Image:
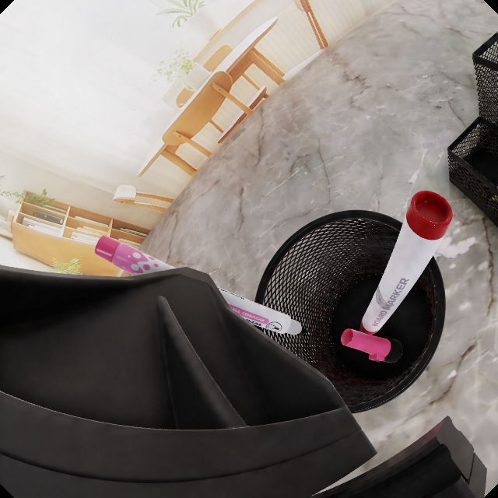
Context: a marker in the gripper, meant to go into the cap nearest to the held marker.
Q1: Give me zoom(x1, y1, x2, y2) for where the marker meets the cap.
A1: zoom(240, 270, 360, 390)
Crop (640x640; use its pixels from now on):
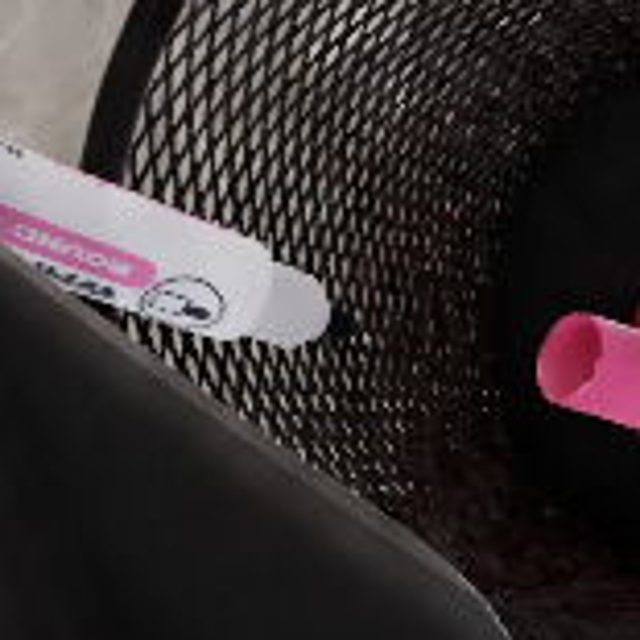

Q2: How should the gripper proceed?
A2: Swing the marker's tail end 8.0 deg away from the viewer, pivoting on its leading end. Move the marker 5 mm toward the top of the picture. Then push it straight in.

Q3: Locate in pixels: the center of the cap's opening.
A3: (568, 356)

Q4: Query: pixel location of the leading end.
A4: (356, 331)

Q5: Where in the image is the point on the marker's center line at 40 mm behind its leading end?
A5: (7, 204)

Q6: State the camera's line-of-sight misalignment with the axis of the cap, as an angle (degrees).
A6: 48.8 deg

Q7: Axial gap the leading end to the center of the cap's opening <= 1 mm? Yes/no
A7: No

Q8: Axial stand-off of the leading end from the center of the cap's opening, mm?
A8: 28 mm

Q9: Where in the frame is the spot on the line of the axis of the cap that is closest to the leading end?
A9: (370, 288)

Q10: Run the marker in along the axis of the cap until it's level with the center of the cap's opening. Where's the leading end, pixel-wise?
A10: (556, 396)

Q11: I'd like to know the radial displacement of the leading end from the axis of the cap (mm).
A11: 5 mm
